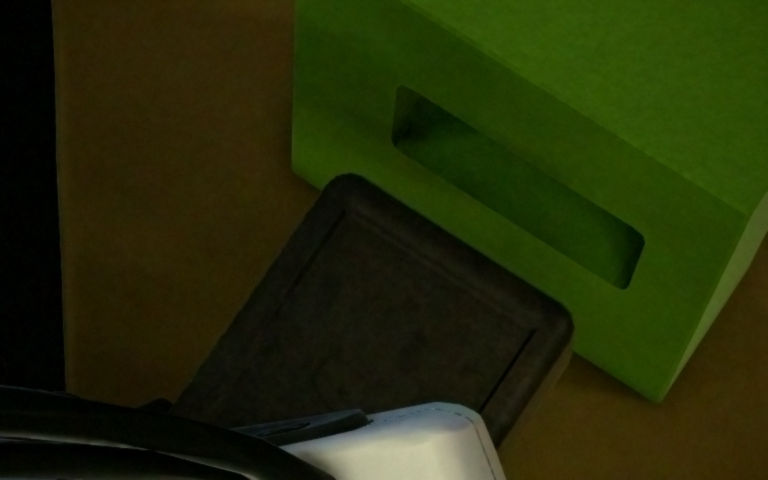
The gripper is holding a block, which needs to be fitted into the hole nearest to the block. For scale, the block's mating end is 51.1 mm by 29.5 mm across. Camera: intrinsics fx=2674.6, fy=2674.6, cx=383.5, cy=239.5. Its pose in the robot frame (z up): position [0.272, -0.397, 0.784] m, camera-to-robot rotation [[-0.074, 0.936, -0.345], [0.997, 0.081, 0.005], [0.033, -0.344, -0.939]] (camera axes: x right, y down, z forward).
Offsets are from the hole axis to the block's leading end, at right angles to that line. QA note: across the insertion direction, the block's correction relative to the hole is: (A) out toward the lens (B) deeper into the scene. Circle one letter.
B
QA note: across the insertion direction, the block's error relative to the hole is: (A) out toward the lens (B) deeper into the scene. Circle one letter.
A
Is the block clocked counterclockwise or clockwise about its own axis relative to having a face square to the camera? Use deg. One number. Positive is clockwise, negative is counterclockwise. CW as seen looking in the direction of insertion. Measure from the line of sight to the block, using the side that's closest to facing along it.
-8
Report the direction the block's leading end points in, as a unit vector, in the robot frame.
[-0.86, 0.49, 0.16]
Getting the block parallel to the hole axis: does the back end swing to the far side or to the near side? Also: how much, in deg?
9° to the near side
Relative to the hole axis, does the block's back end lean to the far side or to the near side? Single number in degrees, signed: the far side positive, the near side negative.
9
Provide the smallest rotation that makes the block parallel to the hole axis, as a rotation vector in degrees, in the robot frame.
[-4, -8, 0]
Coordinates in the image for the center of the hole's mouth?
[514, 189]
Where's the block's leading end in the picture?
[465, 253]
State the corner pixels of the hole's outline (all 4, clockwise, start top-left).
[397, 80], [647, 236], [625, 293], [390, 145]
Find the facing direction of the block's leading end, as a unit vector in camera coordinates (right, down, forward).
[0.56, -0.82, 0.15]
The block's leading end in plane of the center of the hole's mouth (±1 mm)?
No
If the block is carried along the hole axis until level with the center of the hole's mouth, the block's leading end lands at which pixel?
[523, 169]
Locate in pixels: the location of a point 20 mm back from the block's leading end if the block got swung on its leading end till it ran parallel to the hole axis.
[403, 341]
